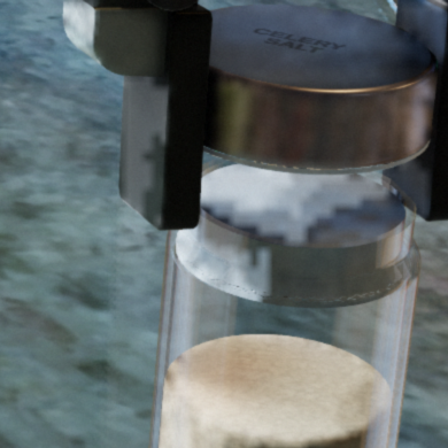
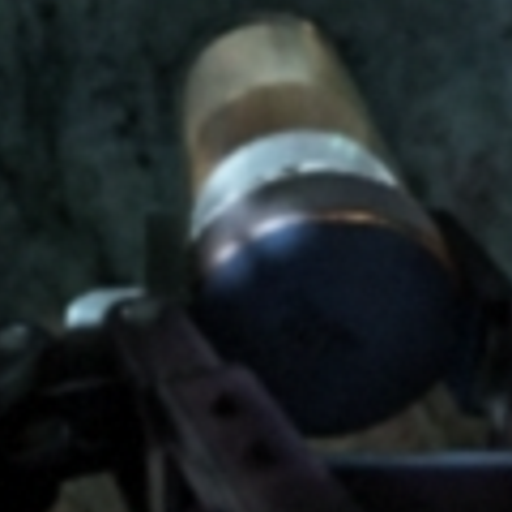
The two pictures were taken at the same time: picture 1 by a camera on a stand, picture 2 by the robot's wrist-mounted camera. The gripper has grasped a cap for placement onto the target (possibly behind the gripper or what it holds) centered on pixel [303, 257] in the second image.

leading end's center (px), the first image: (297, 125)
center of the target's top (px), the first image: (299, 196)
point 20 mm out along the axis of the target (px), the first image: (312, 87)
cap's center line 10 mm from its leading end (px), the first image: (303, 70)
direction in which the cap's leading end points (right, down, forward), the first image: [-0.11, 0.92, 0.39]
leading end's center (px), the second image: (308, 286)
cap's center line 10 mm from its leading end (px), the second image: (318, 318)
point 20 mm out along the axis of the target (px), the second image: (320, 321)
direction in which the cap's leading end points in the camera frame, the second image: [0.03, -0.49, 0.87]
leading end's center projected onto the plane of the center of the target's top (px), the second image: (298, 248)
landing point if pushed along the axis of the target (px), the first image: (290, 192)
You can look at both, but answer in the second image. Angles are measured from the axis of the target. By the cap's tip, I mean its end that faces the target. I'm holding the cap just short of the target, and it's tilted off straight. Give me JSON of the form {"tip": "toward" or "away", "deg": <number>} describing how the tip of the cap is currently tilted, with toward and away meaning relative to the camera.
{"tip": "away", "deg": 2}
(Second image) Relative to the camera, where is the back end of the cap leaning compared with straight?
Toward the camera
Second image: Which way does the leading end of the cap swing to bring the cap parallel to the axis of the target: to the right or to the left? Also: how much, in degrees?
1 degree right
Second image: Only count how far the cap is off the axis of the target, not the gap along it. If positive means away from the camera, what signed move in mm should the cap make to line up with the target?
+2.1 mm
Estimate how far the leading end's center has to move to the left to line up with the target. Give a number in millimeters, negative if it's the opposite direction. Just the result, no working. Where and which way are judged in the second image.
-0.4
